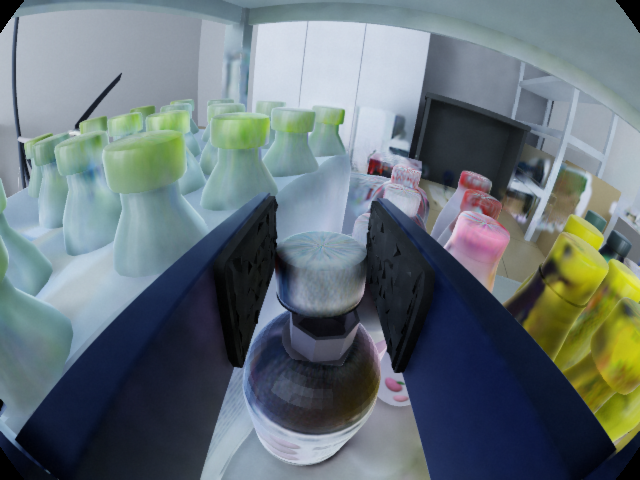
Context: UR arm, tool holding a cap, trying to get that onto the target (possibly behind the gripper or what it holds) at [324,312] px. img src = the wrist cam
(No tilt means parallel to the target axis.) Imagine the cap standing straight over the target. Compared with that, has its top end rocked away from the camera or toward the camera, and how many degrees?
Away from the camera, 8 degrees.
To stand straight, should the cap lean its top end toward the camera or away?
toward
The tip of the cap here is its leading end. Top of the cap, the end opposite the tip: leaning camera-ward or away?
Away
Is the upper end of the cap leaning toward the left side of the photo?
Yes
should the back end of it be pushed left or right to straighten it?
right
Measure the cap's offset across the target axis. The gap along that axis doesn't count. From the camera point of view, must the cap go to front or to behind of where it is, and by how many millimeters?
To front, 4.4 mm
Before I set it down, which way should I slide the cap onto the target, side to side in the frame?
Right
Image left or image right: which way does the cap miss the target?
Image left
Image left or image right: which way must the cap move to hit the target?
Image right
